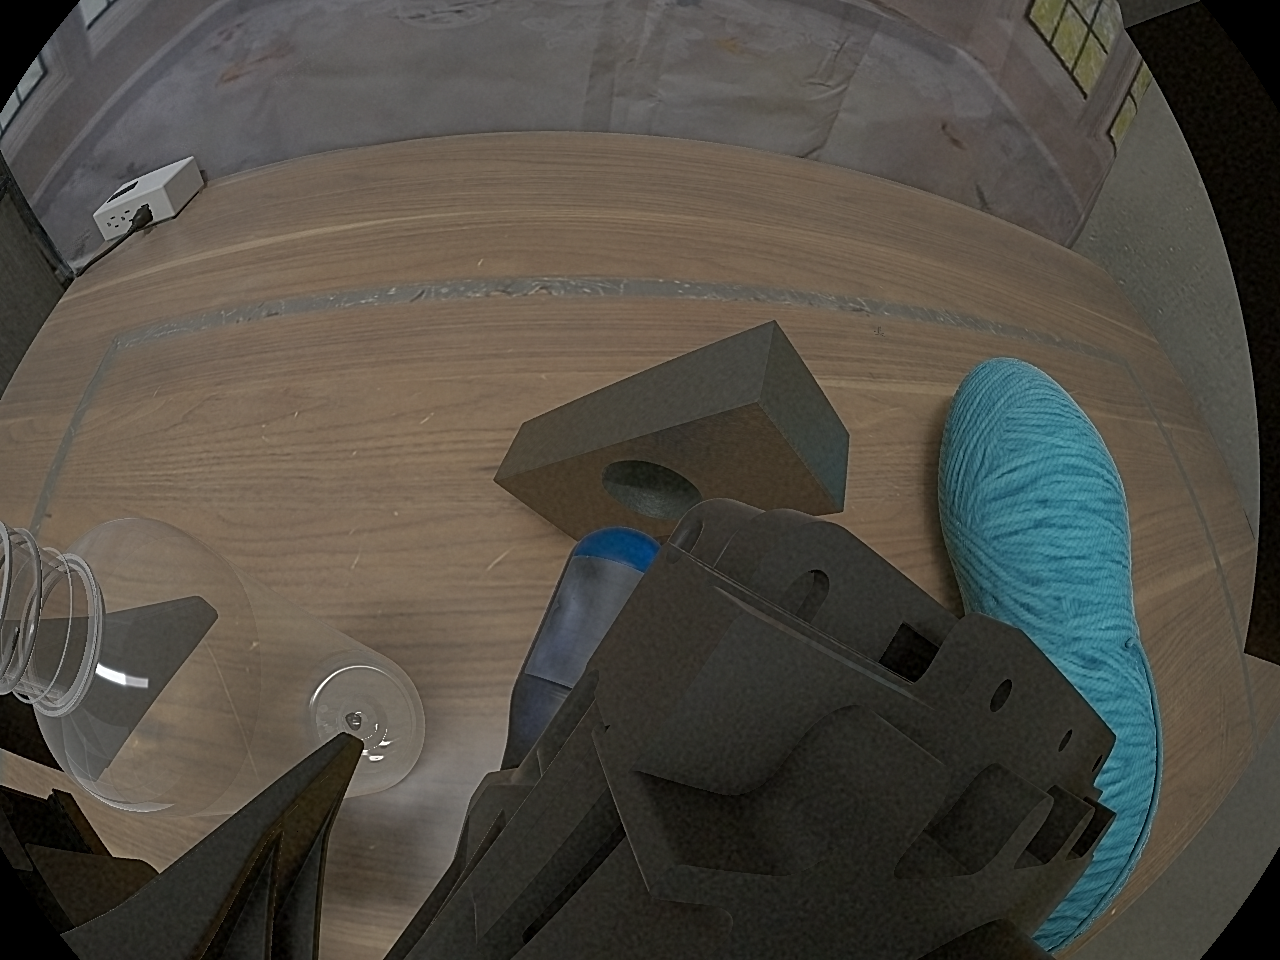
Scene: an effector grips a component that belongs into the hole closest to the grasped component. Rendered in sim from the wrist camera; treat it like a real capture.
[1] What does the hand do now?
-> It's lined up and straight, so push it straight in.

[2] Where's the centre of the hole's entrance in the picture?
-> (651,492)

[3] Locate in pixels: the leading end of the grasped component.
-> (635,537)

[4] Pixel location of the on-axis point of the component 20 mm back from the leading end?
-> (614,594)

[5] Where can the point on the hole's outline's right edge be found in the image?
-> (701,509)

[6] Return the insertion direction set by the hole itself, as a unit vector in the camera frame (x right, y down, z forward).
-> [0.29, -0.82, 0.50]

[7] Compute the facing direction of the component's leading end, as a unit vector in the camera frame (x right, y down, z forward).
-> [0.31, -0.81, 0.50]

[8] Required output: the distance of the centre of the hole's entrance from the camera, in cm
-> 16.6 cm

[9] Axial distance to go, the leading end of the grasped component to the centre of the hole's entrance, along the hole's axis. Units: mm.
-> 17 mm

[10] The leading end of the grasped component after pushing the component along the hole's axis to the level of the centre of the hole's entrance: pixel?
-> (650,492)

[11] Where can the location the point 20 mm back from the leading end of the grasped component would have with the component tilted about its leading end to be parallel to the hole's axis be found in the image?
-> (615,595)

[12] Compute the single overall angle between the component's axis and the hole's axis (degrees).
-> 1

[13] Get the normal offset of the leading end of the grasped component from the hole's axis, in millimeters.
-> 0
